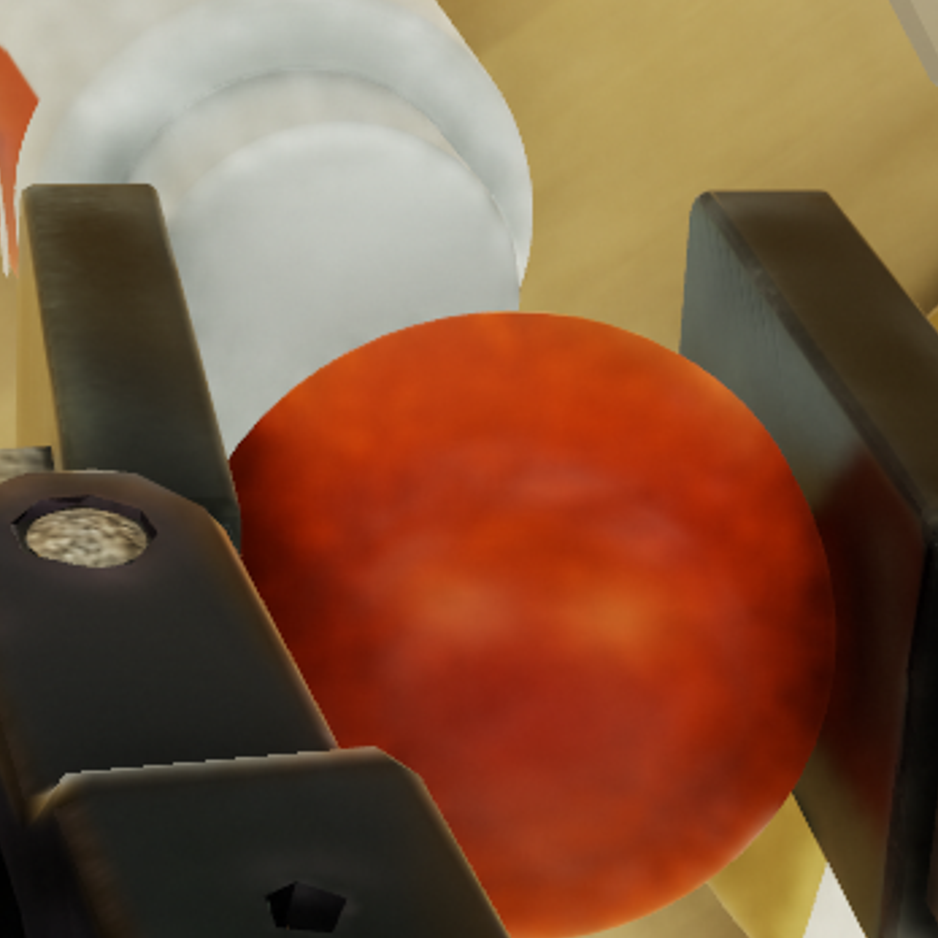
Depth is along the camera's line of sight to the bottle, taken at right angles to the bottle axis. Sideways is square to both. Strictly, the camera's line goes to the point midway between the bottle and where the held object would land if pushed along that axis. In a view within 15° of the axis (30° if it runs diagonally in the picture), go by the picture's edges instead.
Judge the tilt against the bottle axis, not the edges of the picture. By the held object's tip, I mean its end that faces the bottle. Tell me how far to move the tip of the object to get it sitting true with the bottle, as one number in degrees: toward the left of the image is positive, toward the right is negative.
5.9°

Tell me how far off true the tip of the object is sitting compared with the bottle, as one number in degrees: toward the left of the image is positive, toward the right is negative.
-5.9°

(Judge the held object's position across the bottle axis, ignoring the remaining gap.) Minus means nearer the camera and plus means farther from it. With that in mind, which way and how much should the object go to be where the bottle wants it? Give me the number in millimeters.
-2.1 mm

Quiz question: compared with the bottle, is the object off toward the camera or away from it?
Away from it
